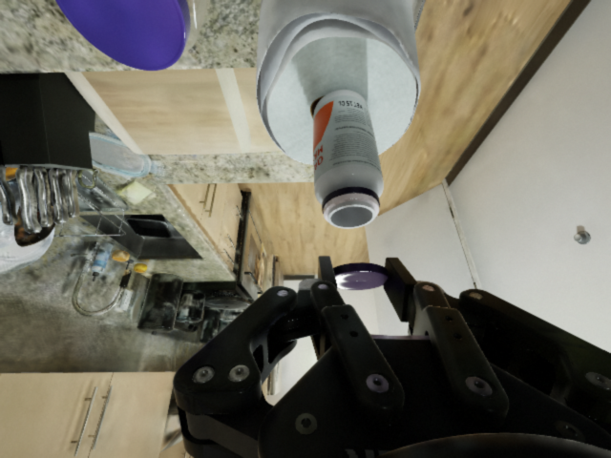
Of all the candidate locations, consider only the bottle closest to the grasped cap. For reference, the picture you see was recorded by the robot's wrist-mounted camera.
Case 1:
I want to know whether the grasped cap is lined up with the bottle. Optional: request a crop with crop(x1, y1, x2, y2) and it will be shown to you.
crop(280, 190, 400, 310)
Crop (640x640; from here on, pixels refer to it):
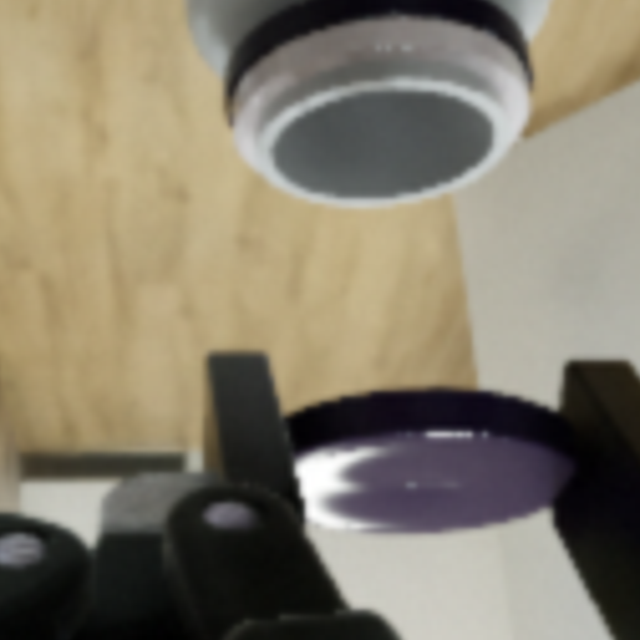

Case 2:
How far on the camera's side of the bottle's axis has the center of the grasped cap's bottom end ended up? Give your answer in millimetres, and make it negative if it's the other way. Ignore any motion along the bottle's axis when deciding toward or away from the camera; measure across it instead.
-8

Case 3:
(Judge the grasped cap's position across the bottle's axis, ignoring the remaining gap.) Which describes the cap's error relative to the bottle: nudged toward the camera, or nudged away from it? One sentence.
It's nudged away from the camera.

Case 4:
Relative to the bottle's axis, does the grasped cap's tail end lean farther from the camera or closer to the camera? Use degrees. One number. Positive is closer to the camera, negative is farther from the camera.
+2
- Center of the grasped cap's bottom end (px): (412, 448)
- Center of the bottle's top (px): (382, 149)
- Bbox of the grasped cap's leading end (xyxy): [253, 387, 577, 498]
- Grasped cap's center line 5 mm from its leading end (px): (415, 488)
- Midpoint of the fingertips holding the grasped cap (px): (411, 424)
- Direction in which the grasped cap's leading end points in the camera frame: [0.02, -0.87, 0.50]
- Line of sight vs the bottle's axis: 60 deg
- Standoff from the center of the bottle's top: 37 mm
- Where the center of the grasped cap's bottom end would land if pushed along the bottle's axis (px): (384, 180)
